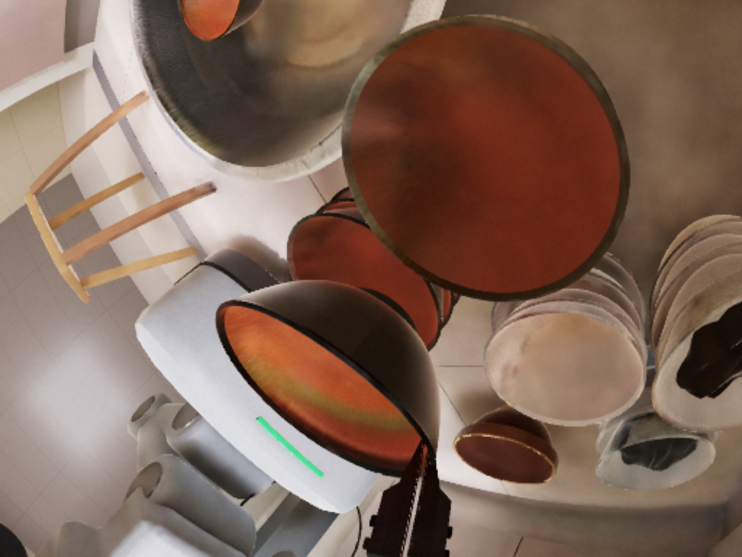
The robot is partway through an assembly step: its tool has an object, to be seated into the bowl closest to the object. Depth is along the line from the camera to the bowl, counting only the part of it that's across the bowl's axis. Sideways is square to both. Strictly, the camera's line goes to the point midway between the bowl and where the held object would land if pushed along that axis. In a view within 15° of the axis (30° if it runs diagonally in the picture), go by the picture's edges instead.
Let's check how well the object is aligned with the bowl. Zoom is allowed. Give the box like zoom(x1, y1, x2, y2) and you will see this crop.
zoom(180, 100, 600, 520)
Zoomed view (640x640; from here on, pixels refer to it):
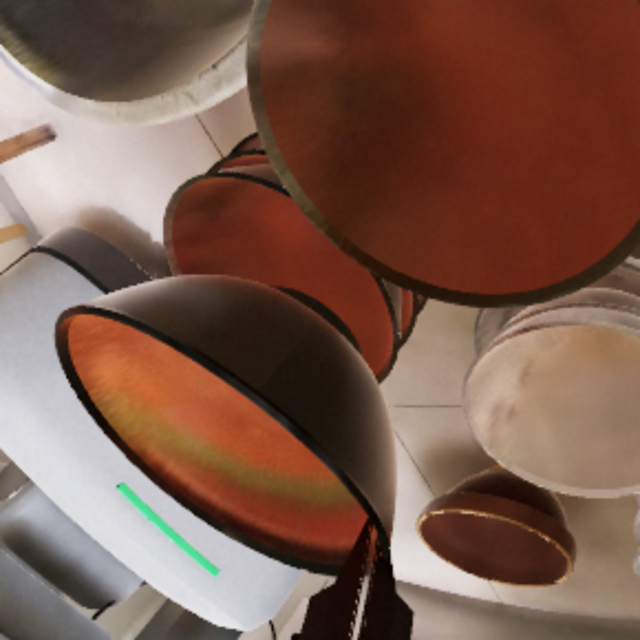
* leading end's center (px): (302, 341)
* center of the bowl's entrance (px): (267, 299)
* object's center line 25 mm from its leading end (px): (264, 389)
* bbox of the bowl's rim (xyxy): [167, 178, 393, 394]
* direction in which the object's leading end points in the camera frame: [0.52, -0.57, 0.64]
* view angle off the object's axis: 56°
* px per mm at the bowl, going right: 2.3
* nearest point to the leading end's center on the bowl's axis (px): (236, 333)
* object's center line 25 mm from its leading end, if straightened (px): (263, 390)
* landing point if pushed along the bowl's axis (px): (332, 302)
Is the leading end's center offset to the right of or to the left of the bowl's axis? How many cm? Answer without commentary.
2.12 cm right
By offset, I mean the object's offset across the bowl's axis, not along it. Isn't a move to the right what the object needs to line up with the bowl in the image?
No
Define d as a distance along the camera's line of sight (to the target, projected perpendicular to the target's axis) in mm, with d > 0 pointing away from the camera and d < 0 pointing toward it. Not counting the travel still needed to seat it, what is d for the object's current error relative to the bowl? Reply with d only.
-27.3
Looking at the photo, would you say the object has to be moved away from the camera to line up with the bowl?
Yes
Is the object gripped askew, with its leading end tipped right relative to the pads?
yes
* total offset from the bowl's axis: 3.46 cm
